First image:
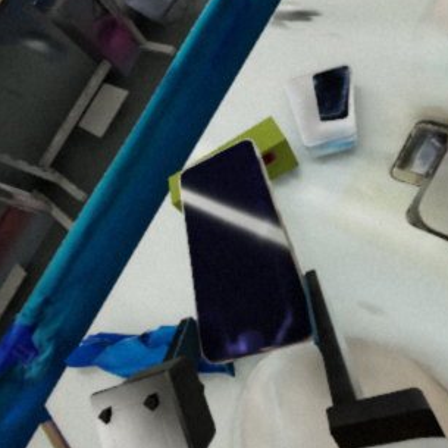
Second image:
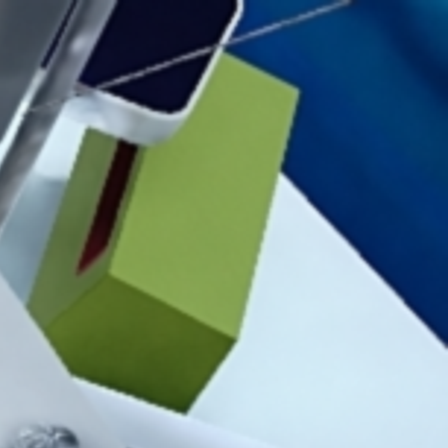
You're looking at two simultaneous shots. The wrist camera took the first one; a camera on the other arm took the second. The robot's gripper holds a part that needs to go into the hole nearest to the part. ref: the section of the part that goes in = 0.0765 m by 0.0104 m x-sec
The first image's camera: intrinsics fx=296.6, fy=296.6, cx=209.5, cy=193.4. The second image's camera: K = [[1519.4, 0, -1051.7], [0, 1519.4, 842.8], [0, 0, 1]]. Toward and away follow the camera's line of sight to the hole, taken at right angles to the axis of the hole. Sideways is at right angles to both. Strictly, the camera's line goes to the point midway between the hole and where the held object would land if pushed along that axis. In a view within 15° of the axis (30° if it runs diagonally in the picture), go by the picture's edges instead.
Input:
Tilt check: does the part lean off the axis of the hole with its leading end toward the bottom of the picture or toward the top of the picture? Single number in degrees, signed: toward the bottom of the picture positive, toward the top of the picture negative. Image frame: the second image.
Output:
-5

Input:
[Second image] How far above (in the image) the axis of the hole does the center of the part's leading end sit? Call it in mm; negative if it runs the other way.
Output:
34.8

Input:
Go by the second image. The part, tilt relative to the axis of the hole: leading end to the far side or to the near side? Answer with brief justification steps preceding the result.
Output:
If it were straight, the part would be seen about 74° from end-on
It's seen about 84° from end-on
Its rear end leans 84 - 74 = 10° to the far side, so its leading end points to the near side
So: Near side

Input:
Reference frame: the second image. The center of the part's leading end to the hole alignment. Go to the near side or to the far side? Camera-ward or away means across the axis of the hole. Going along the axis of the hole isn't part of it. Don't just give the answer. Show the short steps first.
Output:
The second image: leading end at (208, 73), hole at (115, 185)
The first image: leading end at (215, 156), hole at (236, 176)
Let g be the gap along the axis, d the offset away from the second image's camera, and s the offset downward in the second image
s ≈ -34.8 mm
In the second image it looks 0.1 mm out along the axis: 0.96 g + 0.27 d + 0.01 s = 0.1
In the first image it looks -11.6 mm across the axis (right is positive): -0.76 d + 0.65 s = -11.6
Solving: g = 4.5 mm, d = -14.5 mm
So: Far side

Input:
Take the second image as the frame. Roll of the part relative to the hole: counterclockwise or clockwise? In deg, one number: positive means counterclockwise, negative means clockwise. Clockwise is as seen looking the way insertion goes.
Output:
0
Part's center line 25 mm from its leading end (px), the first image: (220, 178)
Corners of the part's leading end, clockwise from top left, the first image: (181, 169), (246, 136), (250, 143), (187, 175)
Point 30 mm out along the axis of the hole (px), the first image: (244, 197)
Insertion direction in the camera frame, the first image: [-0.18, -0.68, 0.71]
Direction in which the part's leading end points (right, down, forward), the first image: [-0.16, -0.81, 0.57]
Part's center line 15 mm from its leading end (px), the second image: (157, 54)
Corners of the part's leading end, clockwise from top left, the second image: (249, 2), (189, 118), (165, 147), (225, 32)
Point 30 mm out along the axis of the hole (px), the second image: (29, 141)
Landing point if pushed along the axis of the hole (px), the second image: (221, 80)
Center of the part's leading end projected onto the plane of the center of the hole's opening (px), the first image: (214, 154)
